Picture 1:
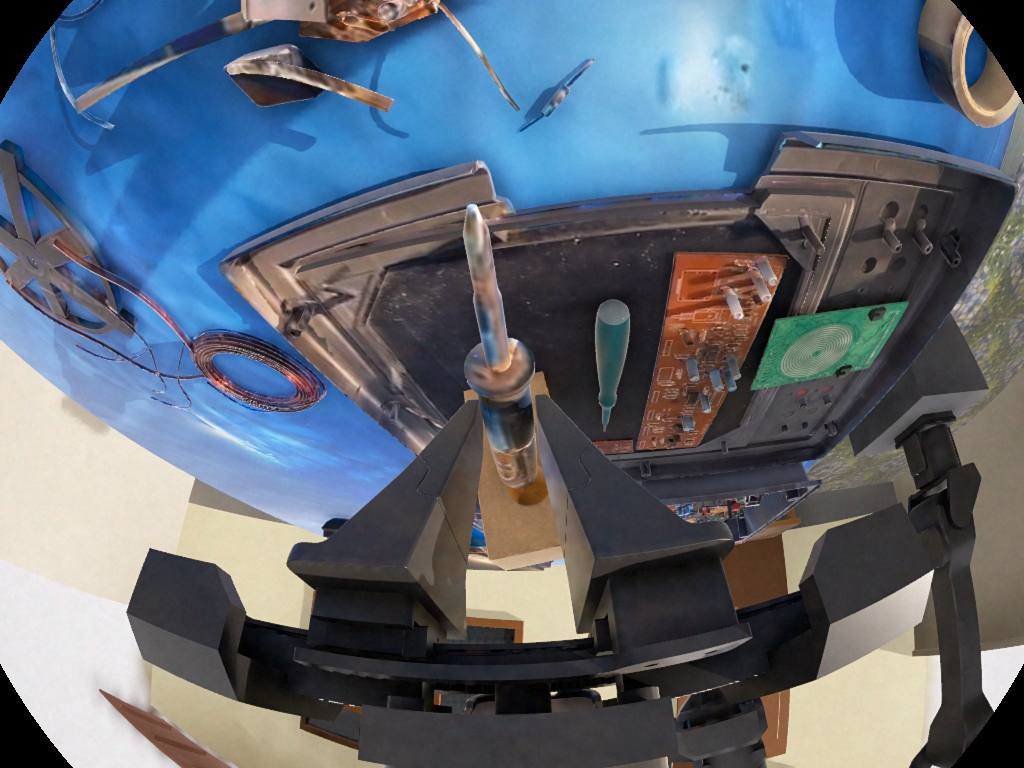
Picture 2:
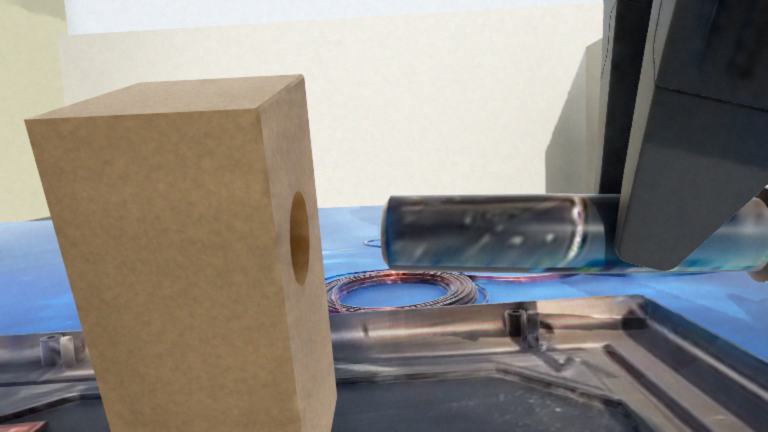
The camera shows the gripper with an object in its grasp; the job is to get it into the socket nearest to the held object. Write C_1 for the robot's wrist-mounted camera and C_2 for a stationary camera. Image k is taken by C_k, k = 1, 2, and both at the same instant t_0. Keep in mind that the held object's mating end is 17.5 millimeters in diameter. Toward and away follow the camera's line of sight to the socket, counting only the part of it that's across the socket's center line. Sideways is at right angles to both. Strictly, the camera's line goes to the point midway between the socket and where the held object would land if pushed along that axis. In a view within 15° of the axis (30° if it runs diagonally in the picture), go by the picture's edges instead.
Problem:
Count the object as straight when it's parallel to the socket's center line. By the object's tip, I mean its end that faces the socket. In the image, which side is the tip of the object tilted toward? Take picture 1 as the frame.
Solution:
Left

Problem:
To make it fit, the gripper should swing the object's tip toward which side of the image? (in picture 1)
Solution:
Right

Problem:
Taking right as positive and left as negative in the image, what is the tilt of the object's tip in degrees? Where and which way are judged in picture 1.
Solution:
-5.8°

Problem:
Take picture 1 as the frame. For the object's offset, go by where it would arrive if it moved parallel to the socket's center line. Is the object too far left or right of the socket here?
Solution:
left
